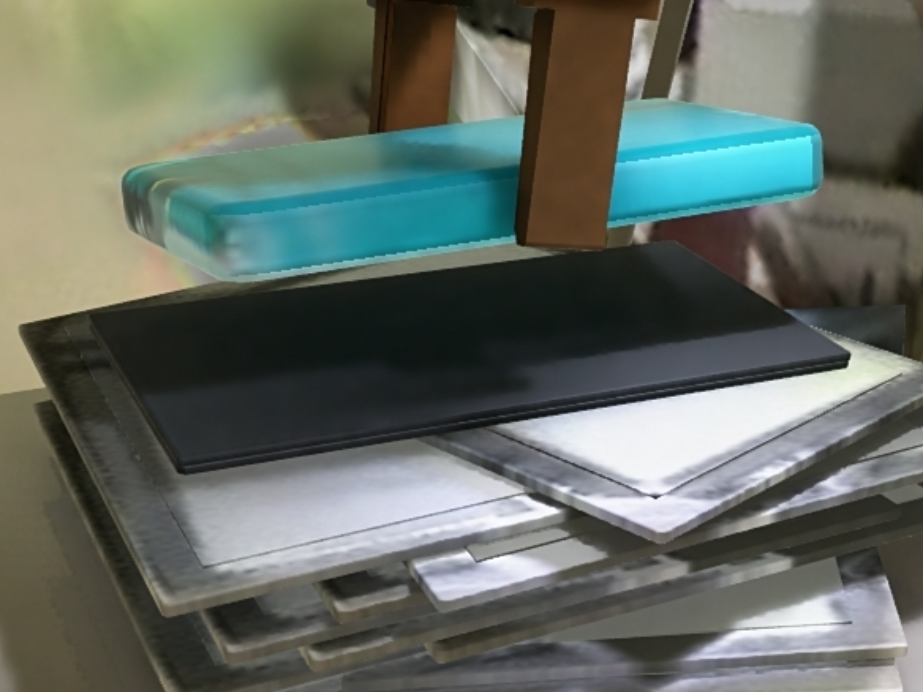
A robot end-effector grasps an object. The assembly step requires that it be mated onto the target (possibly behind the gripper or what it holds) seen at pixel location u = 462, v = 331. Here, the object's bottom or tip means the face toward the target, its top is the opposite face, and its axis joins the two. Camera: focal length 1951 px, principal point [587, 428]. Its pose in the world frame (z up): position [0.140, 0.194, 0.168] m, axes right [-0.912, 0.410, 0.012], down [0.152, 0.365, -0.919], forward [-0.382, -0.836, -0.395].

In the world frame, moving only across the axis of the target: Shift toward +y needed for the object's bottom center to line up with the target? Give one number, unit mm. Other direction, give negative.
9.6
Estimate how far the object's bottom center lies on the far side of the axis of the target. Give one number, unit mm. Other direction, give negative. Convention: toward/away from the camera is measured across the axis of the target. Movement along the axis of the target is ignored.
11.2
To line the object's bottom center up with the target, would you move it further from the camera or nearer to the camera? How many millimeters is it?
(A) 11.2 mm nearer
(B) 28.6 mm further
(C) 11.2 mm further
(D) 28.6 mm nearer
A
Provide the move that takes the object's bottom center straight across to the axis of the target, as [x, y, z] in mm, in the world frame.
[6.3, 9.6, 0.0]
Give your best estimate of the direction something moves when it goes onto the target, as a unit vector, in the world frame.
[0.00, 0.00, -1.00]
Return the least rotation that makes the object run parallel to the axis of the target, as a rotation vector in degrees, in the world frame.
[-9, -2, 0]
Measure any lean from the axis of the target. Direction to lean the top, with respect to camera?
Toward the camera.
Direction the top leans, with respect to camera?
Away from the camera.
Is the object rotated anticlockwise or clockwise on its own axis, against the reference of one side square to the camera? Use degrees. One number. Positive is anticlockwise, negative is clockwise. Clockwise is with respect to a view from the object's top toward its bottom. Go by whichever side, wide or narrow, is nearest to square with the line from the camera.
20
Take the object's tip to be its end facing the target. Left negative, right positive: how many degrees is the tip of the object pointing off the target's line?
5°
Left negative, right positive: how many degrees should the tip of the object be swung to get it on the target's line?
-5°
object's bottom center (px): [476, 214]
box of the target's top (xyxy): [84, 237, 856, 460]
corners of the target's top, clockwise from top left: [84, 312], [674, 237], [856, 351], [175, 460]
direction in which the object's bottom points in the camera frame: [0.08, 0.96, 0.27]
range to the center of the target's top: 33.4 cm
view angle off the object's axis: 81 degrees
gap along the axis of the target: 17.5 mm
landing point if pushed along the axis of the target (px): [477, 309]
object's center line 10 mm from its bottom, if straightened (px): [475, 157]
